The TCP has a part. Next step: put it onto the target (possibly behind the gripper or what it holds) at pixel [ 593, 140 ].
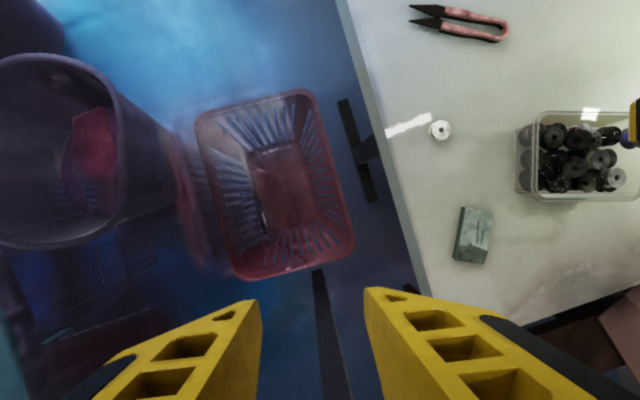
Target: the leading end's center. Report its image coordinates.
(629, 138)

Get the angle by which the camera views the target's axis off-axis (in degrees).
49.4°

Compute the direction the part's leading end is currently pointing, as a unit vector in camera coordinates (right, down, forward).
[0.02, -0.03, 1.00]

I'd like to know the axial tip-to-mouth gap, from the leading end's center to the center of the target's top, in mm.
30 mm

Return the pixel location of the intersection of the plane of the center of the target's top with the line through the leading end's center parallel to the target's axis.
(596, 143)

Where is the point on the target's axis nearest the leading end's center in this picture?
(626, 134)

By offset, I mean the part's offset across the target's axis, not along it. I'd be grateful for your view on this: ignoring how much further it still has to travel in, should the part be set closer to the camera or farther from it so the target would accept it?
closer

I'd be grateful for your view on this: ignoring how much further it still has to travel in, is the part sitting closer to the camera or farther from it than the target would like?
farther

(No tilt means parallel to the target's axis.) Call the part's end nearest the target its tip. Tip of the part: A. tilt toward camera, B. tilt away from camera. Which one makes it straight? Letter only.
A
